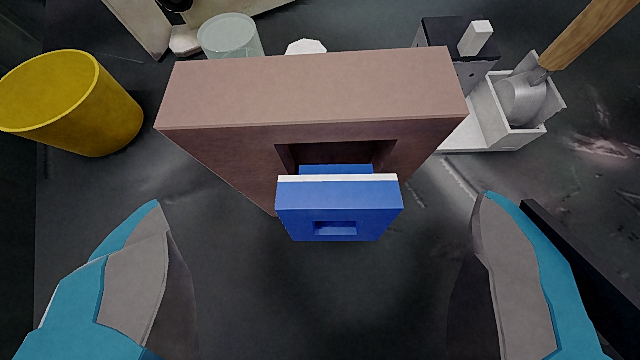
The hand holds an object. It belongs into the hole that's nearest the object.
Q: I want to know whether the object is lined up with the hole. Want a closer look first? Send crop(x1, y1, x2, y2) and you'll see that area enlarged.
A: crop(160, 80, 410, 330)
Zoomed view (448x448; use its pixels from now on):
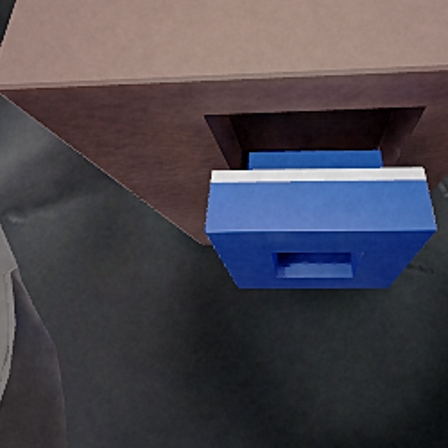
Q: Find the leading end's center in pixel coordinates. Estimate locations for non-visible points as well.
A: (312, 182)
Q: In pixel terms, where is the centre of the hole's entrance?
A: (311, 157)
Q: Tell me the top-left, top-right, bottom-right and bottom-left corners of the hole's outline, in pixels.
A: (202, 115), (426, 106), (383, 185), (240, 189)
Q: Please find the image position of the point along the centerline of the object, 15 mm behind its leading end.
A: (314, 234)
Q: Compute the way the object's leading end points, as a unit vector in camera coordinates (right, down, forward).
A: [0.00, -0.86, 0.50]
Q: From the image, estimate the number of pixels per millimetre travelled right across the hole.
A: 3.9
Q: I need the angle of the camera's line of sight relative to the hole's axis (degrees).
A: 65.3
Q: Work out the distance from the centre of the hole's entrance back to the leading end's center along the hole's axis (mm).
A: 4
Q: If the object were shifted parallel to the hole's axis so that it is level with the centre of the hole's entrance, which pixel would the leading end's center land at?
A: (312, 168)
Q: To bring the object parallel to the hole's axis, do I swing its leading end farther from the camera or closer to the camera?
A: Closer
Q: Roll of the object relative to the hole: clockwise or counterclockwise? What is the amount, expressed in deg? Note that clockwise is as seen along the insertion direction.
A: 1.1 deg clockwise
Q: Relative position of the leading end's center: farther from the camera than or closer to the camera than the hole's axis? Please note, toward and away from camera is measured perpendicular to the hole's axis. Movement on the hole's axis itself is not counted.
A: Farther
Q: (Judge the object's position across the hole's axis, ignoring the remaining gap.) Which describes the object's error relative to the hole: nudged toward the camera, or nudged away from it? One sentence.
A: It's nudged away from the camera.
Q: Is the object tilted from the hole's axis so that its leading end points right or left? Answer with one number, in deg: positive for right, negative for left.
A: 0.3
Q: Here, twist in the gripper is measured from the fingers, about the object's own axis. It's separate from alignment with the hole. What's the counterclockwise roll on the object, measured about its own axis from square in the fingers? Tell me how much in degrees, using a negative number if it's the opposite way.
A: -0.7
